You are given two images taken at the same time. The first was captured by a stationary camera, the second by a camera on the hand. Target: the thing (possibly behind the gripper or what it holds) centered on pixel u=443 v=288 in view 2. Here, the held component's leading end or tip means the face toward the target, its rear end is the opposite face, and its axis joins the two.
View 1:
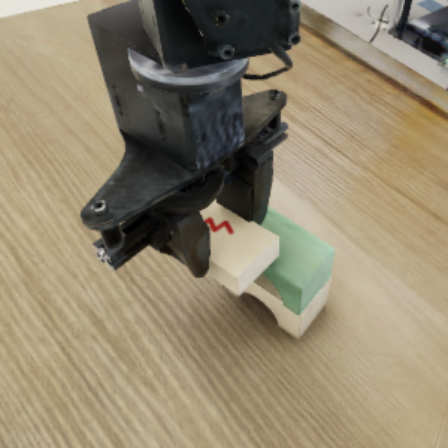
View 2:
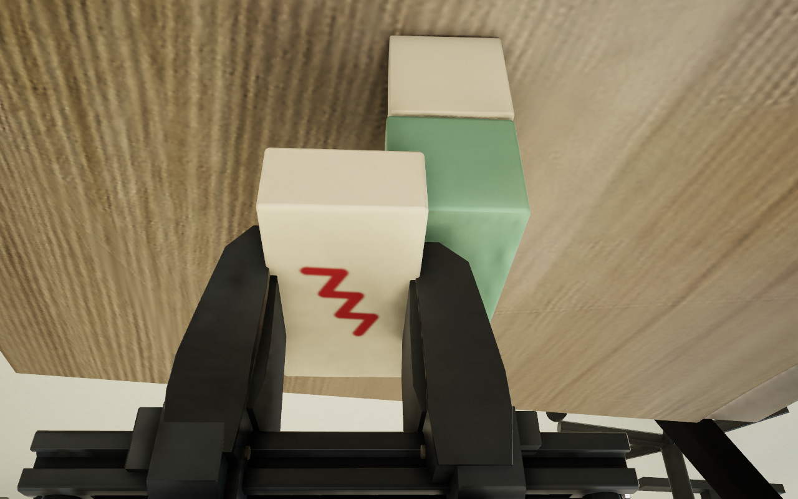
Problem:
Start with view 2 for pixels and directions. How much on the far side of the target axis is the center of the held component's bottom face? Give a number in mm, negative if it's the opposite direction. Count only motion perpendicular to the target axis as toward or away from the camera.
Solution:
-20.3
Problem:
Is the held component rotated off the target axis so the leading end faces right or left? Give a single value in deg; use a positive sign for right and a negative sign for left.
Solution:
-1
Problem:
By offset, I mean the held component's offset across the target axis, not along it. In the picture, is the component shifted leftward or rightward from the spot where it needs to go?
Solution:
It's shifted leftward.
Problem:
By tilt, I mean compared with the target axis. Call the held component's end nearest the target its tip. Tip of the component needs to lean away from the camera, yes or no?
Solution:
No
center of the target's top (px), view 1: [274, 237]
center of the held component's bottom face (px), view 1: [215, 245]
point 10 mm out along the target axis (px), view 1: [274, 226]
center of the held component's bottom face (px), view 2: [346, 251]
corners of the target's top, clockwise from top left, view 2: [385, 209], [533, 212], [484, 345], [376, 343]
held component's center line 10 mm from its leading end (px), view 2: [345, 288]
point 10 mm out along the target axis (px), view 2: [445, 324]
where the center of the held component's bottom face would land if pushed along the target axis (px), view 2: [347, 242]
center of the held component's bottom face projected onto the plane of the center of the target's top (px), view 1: [215, 248]
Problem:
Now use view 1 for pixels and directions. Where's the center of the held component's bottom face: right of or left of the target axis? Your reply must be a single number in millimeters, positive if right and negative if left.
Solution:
-29.8
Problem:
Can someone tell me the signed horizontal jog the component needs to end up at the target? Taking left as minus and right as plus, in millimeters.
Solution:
+29.8 mm
